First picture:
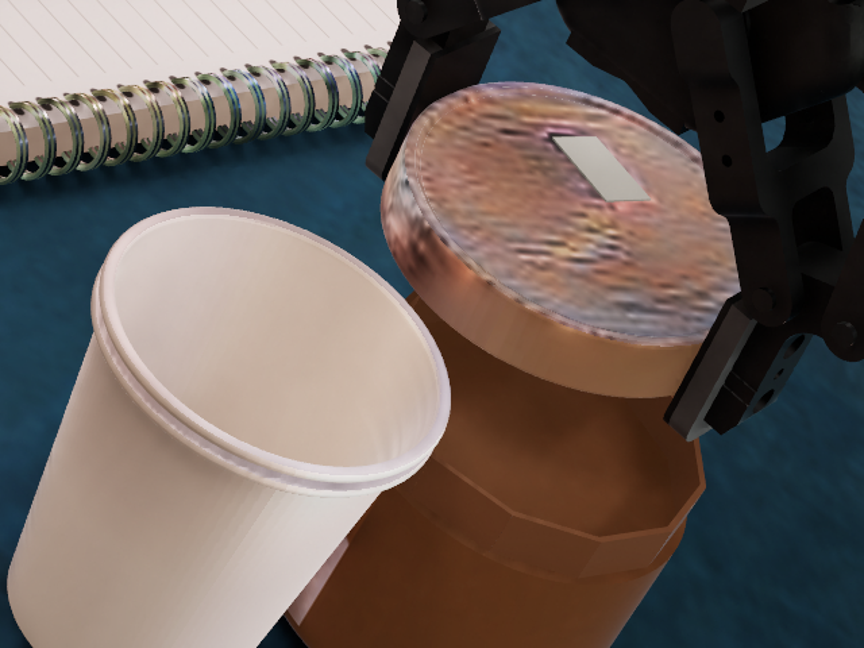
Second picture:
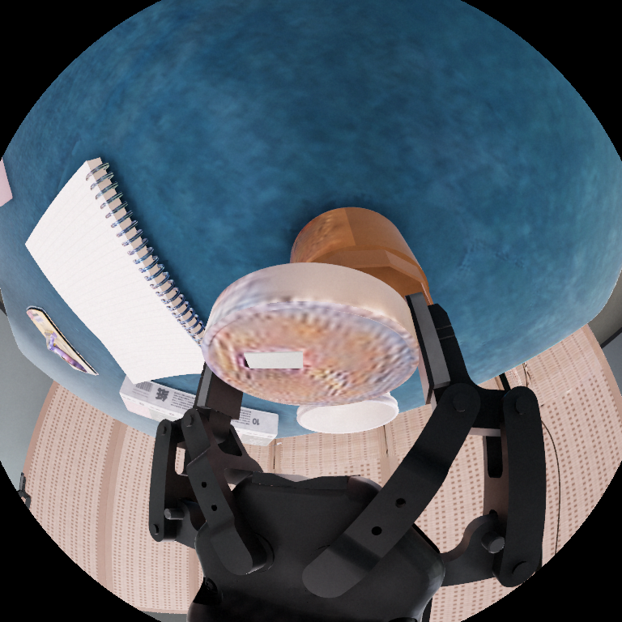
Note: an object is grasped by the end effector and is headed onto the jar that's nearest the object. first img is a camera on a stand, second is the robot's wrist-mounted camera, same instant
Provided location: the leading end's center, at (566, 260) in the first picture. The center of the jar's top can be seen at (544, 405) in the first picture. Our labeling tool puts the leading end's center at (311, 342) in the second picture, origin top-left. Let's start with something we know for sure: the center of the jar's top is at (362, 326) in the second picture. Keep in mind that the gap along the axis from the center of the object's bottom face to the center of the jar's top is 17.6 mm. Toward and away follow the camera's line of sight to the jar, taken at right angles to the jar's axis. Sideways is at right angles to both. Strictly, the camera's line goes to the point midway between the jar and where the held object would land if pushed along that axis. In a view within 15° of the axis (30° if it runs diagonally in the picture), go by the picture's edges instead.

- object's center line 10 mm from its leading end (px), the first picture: (582, 225)
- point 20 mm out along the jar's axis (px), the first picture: (586, 338)
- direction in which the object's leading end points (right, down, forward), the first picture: [-0.33, 0.72, 0.61]
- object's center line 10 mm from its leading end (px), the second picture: (310, 363)
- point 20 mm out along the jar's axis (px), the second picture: (368, 360)
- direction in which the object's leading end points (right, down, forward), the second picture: [0.04, -0.76, 0.64]
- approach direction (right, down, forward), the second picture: [0.01, -0.71, 0.71]
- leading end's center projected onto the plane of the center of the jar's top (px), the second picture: (311, 312)
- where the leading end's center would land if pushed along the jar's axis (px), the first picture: (530, 319)
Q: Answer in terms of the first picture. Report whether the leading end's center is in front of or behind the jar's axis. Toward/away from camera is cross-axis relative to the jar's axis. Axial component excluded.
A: behind
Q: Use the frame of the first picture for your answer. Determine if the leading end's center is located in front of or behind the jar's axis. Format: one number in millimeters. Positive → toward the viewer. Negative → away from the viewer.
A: -24.6
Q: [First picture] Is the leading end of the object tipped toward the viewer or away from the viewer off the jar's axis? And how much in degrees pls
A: away, 3 deg
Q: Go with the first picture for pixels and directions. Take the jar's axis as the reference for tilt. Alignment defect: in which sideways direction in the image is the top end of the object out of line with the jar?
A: Left
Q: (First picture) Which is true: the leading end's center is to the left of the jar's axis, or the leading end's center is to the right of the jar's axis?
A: left
